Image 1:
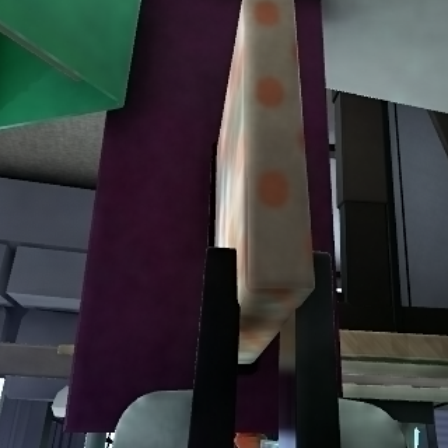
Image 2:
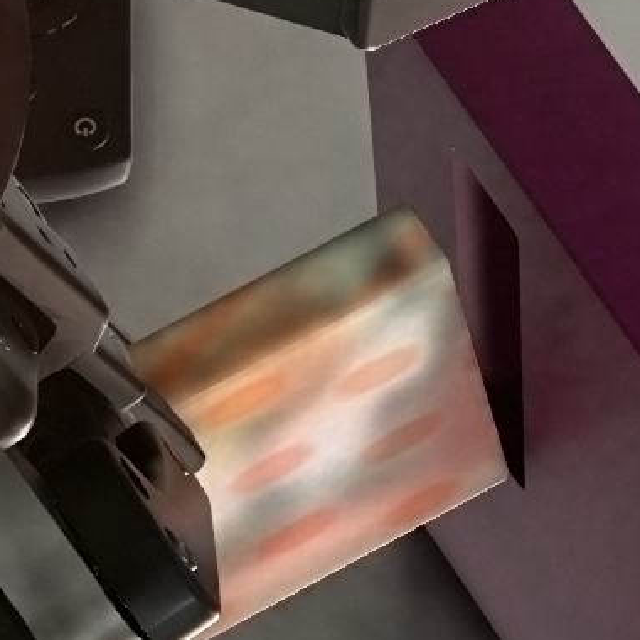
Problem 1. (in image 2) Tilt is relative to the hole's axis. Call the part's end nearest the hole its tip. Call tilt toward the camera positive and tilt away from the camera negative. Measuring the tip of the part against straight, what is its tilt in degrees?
+7°

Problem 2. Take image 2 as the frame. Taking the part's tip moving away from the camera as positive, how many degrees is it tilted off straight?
-7°

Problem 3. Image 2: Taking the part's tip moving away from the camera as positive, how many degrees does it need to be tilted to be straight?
7°
